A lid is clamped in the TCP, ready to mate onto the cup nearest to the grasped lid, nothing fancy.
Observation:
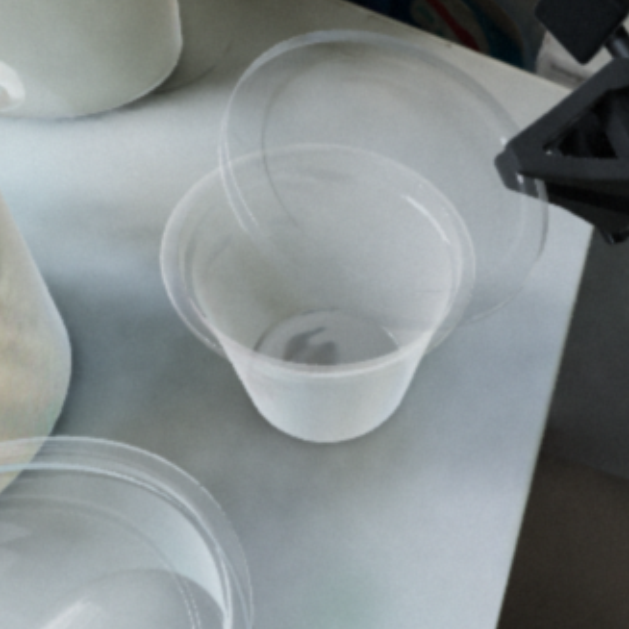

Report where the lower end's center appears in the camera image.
(402, 177)
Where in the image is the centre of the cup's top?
(329, 246)
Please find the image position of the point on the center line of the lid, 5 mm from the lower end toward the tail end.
(406, 169)
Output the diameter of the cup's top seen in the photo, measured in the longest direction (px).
315 px
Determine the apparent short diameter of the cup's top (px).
236 px
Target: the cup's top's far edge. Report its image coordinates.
(339, 143)
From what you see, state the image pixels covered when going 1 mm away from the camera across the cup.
1.9
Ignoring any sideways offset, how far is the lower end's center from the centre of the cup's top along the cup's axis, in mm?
30 mm
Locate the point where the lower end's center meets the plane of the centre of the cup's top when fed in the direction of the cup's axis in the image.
(395, 228)
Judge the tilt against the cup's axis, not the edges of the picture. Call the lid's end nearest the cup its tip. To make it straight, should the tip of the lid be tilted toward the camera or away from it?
The tip should be tilted 10° toward the camera.
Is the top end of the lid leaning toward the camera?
Yes
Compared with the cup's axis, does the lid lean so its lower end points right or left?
Left
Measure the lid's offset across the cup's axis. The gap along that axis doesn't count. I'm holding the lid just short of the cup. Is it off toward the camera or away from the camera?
It's off away from the camera.
